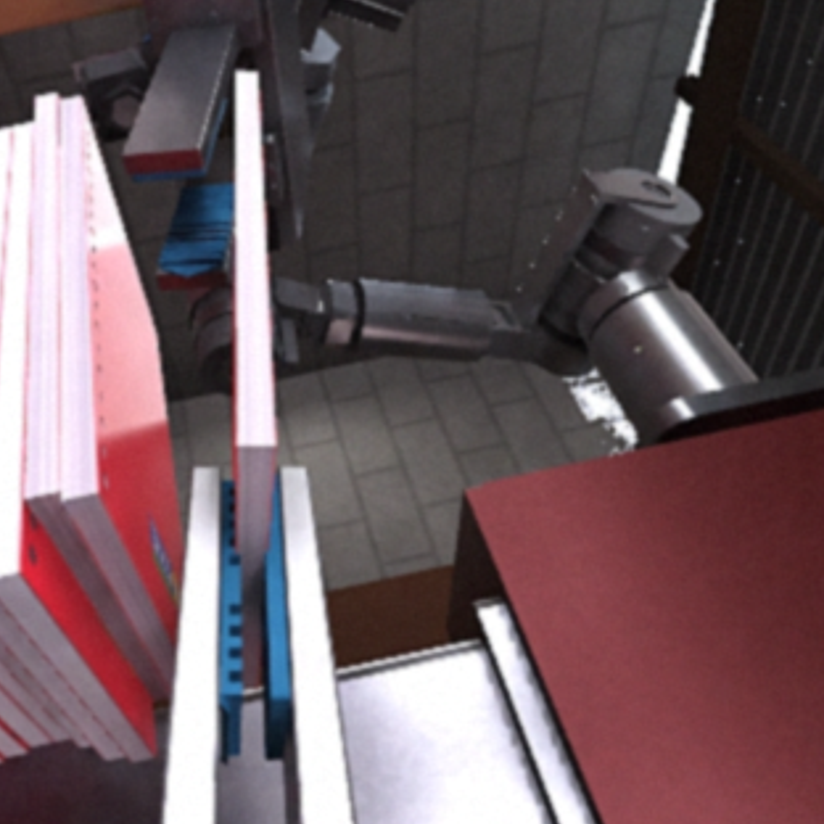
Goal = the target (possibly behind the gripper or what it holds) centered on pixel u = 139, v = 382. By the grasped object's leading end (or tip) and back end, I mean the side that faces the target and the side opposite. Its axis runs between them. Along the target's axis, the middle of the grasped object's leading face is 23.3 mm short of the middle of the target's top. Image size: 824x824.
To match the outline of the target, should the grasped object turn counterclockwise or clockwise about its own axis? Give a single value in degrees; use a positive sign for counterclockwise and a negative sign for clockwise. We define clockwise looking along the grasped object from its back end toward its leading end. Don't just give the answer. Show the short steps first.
Across its leading end, its midline runs from (233, 469) to (236, 207)
Matched to the target, that would run from (233, 466) to (236, 209)
So it's rolled about 1° clockwise
Final answer: 1
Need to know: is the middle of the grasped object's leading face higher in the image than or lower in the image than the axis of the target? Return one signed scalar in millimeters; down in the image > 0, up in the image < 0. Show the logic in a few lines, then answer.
Leading end at (234, 359), target at (139, 382)
Gap along the axis ≈ 23.3 mm
Pushed straight on, it lands at (138, 380)
Its miss has a component of 2.4 px up in the image
Scale that way ≈ 4.24 px/mm
Offset = 2.4 / 4.24 = 0.6 mm
Final answer: -0.6
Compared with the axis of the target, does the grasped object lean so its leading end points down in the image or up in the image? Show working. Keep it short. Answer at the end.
Leading end at (234, 359)
10 mm back along its center line: (276, 360)
If it were straight, that would be at (275, 350)
The difference has a component of 9.3 px down in the image
At about 4.24 px/mm, that's 9.3 / 4.24 = 2.2 mm
Its back end leans asin(2.2 / 10) = 13° that way, so its leading end points up in the image
Final answer: Up
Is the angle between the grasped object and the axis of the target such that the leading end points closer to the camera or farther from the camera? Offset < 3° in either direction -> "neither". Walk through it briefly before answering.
If it were straight, the grasped object would be seen about 90° from end-on
It's seen about 90° from end-on
Its back end leans 90 - 90 = 0°
Final answer: neither
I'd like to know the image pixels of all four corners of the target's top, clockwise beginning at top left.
(81, 92), (157, 333), (203, 705), (98, 492)
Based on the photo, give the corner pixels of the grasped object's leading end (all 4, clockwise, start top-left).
(235, 70), (237, 445), (232, 689), (233, 321)
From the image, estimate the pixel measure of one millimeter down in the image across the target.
4.2
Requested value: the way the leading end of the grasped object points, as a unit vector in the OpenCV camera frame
[-1.00, -0.01, -0.05]
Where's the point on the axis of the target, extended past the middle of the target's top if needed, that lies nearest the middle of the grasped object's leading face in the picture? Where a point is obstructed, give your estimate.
(234, 361)
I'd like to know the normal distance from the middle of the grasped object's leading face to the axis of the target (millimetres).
1.4 mm
